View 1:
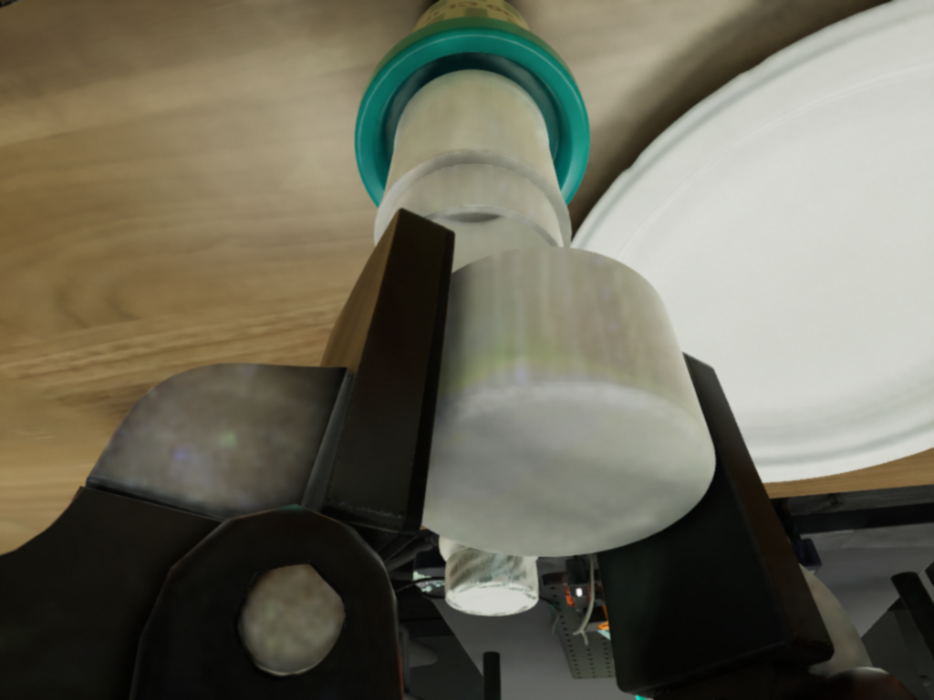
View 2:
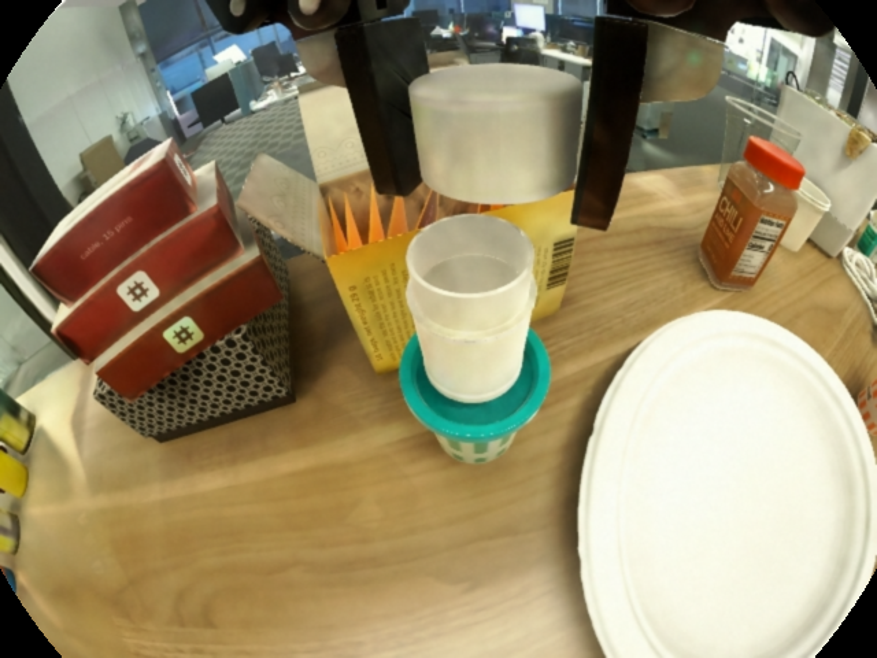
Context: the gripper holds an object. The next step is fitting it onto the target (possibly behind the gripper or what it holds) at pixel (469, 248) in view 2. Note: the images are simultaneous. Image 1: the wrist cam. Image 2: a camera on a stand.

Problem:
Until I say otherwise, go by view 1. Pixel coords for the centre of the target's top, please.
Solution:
(472, 289)

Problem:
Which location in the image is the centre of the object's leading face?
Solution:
(535, 353)

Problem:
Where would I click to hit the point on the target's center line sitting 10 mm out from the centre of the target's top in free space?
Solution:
(472, 334)

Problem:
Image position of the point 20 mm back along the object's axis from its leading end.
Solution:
(548, 495)

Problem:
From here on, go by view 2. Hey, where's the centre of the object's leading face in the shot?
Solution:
(498, 165)

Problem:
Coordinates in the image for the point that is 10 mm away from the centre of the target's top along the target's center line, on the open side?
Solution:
(467, 212)

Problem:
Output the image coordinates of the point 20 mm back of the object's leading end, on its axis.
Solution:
(494, 73)

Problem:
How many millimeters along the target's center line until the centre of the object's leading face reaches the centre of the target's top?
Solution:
18.0 mm

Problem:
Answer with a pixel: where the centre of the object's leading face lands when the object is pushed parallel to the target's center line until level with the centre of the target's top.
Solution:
(498, 232)

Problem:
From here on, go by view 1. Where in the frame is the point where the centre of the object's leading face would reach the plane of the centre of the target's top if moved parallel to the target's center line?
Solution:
(526, 266)

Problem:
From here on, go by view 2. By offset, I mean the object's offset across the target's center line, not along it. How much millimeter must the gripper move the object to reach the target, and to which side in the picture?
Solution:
6.8 mm to the left

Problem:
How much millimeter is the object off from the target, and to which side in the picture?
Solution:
6.8 mm to the right

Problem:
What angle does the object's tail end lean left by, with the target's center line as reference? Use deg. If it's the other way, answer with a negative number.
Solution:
0.7

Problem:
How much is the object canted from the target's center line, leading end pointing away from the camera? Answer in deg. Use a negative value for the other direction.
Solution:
-0.1

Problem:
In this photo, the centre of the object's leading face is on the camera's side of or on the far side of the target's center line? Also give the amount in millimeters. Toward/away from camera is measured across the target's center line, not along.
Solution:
far side, 6.2 mm

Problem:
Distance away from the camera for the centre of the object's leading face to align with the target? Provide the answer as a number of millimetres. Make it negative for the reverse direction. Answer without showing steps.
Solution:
-6.2

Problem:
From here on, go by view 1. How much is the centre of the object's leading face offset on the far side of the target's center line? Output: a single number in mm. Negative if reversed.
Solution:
-4.0

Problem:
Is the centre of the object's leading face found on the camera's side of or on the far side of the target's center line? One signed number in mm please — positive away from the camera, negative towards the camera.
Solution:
-4.0
